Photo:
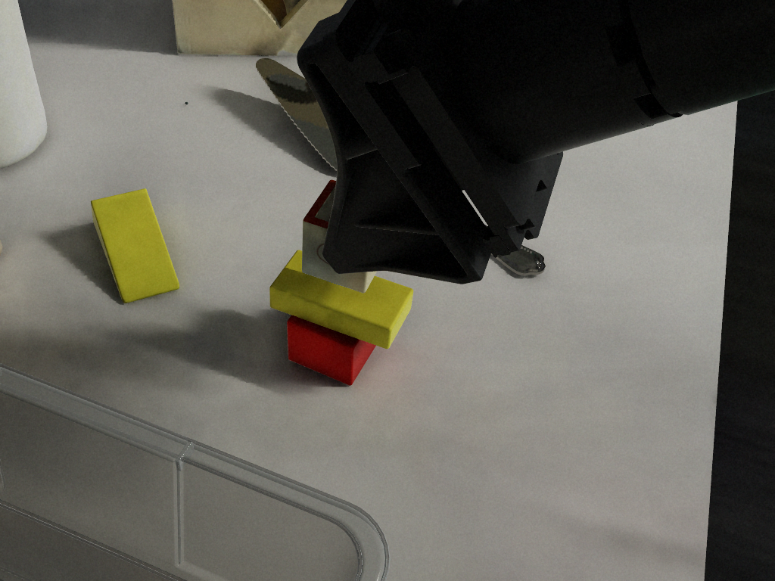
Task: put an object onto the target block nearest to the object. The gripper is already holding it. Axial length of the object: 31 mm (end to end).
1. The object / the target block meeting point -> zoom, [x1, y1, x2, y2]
[210, 140, 480, 410]
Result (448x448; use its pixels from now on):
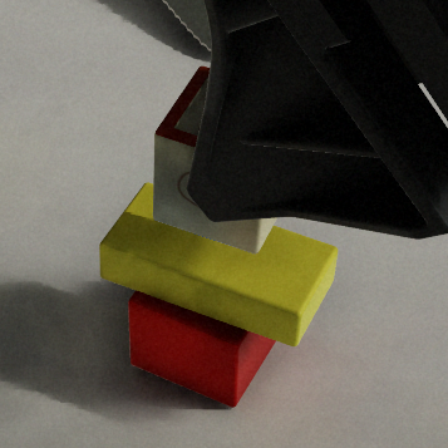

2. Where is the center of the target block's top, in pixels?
(220, 244)

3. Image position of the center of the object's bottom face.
(225, 202)

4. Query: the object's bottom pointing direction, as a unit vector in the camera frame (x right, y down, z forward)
[-0.10, 0.69, 0.72]

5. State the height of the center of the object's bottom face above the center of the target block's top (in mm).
19.1 mm

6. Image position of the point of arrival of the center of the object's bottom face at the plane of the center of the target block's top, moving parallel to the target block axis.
(222, 251)

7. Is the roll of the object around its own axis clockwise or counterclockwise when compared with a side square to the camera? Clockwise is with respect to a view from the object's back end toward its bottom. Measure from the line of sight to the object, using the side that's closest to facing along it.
Clockwise

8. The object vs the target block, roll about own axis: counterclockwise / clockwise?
Counterclockwise

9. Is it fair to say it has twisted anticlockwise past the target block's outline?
Yes

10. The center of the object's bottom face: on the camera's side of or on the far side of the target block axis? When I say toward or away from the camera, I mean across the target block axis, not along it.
Camera's side

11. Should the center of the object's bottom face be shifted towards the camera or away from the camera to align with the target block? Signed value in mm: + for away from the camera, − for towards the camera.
+2.7
